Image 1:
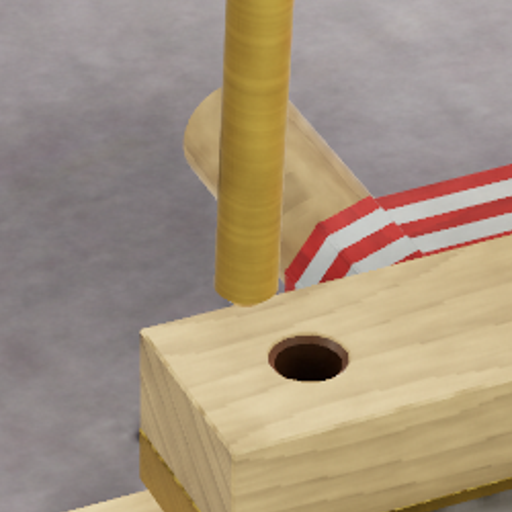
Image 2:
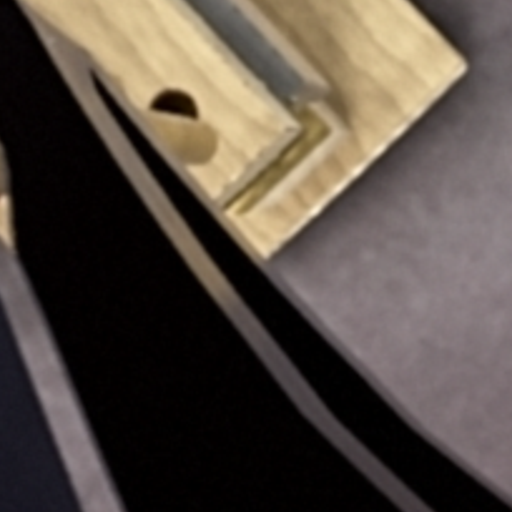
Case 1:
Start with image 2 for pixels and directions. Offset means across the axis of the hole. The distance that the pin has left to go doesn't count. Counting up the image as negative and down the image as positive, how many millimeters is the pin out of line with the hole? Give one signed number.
+3.9 mm

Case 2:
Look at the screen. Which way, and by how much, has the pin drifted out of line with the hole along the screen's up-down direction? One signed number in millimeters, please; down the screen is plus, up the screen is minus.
+3.9 mm

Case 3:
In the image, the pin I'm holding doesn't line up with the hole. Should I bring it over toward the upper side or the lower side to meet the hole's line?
upper

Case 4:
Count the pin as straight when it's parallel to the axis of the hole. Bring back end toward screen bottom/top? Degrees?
Toward screen bottom, 2.1°

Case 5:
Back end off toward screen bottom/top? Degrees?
Toward screen top, 2.1°

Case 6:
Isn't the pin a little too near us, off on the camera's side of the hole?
Yes
